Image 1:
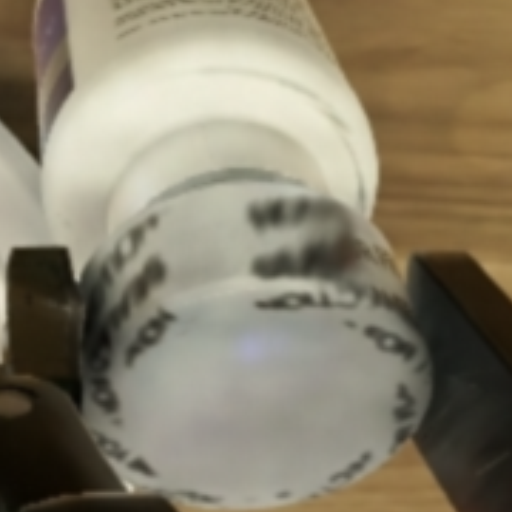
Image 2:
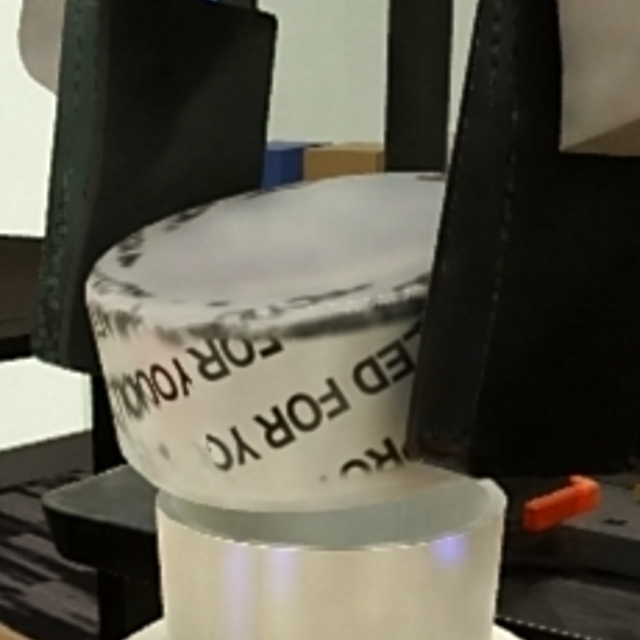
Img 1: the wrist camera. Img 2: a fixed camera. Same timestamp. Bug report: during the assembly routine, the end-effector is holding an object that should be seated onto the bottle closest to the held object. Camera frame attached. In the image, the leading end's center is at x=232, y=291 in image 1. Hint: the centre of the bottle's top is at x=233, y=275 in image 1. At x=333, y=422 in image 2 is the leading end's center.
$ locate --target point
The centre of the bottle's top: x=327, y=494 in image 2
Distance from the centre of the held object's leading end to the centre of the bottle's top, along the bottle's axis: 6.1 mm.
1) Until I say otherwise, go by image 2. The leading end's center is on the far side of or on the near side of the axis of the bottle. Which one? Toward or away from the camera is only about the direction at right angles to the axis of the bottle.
far side

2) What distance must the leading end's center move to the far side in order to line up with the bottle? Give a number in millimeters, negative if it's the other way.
-2

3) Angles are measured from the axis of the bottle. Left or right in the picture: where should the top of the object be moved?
Right

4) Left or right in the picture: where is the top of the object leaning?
Left

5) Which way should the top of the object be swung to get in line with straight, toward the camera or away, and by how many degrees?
Away from the camera, 9°

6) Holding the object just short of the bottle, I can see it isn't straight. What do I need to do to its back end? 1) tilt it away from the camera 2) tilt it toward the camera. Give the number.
1
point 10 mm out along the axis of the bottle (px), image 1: x=245, y=323
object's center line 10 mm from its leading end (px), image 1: x=245, y=355
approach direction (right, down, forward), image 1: [0.01, -0.44, 0.90]
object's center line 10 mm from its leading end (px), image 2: x=319, y=319
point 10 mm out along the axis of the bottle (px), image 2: x=328, y=385
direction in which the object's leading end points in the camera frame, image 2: [0.20, 0.89, 0.42]
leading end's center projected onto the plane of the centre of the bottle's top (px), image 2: x=332, y=487
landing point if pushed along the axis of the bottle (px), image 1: x=225, y=262

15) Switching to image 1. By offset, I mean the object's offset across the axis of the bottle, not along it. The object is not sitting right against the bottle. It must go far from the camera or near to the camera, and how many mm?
Far from the camera, by 2 mm.

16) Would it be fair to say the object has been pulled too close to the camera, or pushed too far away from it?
pulled
